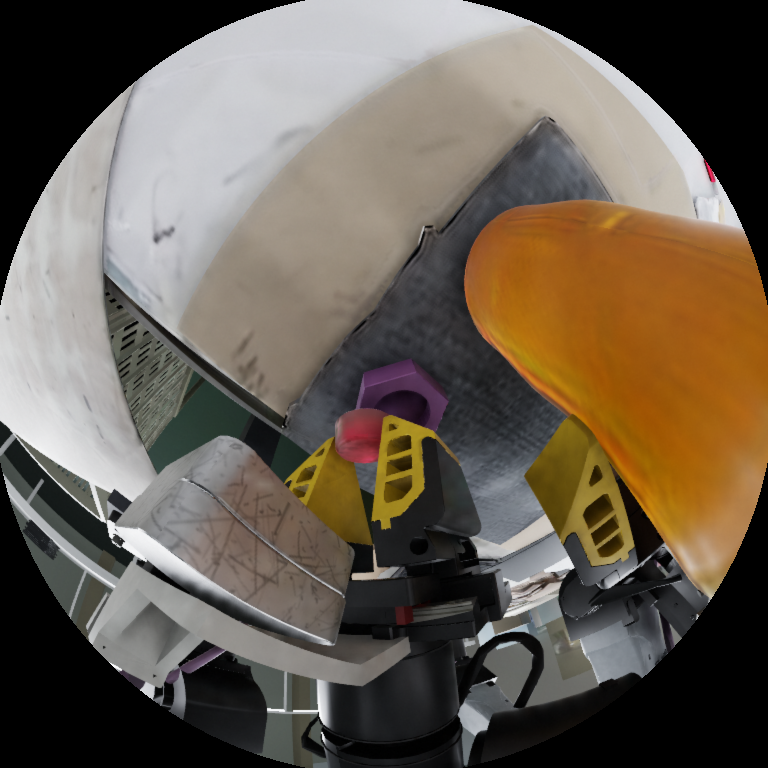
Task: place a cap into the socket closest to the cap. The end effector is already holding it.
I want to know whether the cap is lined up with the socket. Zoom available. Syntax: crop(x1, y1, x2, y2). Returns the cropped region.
crop(250, 290, 500, 540)
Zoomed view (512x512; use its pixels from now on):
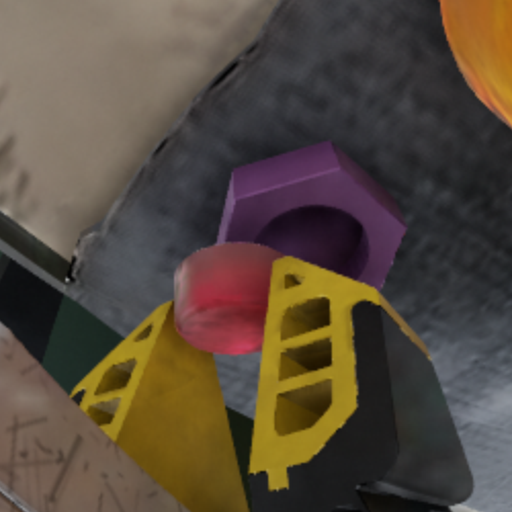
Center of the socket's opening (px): [310, 256]
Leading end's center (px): [235, 274]
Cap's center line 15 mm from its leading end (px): [237, 324]
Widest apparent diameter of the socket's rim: 120 px
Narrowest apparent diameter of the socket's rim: 94 px
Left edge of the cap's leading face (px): [176, 280]
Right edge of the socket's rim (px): [370, 248]
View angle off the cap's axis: 58 deg
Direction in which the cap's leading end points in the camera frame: [-0.08, -0.76, 0.64]
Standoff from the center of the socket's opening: 8 mm
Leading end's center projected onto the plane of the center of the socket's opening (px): [234, 257]

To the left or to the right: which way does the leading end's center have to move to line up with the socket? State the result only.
Right

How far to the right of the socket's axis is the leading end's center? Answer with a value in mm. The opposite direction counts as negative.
-21

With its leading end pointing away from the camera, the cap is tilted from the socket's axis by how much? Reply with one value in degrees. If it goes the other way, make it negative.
-20

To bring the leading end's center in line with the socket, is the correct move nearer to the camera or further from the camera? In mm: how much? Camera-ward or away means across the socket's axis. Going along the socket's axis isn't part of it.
Further, 3 mm

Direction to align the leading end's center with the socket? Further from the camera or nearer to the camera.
Further
